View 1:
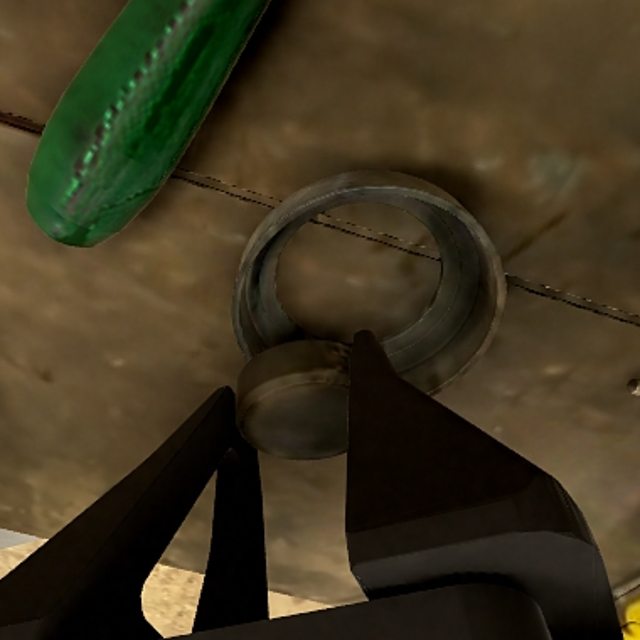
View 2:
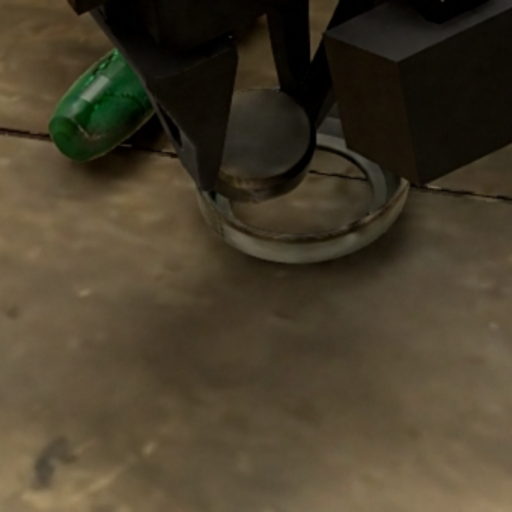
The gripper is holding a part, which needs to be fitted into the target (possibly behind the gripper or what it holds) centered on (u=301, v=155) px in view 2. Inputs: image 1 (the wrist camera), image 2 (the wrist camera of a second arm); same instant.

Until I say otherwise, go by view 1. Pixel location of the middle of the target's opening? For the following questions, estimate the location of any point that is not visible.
[366, 314]

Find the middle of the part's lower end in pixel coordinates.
[305, 384]

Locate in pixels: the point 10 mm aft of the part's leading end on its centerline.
[309, 421]

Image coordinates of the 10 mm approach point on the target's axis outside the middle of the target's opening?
[372, 339]

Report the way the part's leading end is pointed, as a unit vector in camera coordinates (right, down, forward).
[-0.02, -0.72, 0.69]

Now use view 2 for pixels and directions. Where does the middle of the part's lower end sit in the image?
[254, 155]

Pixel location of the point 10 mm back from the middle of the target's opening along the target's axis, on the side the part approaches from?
[302, 130]

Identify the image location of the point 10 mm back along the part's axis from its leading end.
[256, 135]

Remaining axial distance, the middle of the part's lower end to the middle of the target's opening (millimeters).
12.8 mm

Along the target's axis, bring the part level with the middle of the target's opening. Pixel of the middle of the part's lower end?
[254, 187]

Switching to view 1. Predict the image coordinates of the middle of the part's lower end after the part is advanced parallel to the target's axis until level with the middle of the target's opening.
[302, 351]

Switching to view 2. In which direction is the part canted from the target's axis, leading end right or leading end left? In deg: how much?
Left, 4°

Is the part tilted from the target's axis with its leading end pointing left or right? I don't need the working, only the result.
Left

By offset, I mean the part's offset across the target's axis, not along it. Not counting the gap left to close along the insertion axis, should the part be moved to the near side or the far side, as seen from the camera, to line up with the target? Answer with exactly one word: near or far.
far

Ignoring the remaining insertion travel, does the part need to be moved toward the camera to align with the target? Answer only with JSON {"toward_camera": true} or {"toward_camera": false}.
{"toward_camera": false}

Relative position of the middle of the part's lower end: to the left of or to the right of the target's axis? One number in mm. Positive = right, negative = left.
-13.2

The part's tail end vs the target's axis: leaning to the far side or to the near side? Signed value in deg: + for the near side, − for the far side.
12

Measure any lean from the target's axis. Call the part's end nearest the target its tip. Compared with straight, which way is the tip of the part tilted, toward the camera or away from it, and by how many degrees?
Away from the camera, 12°
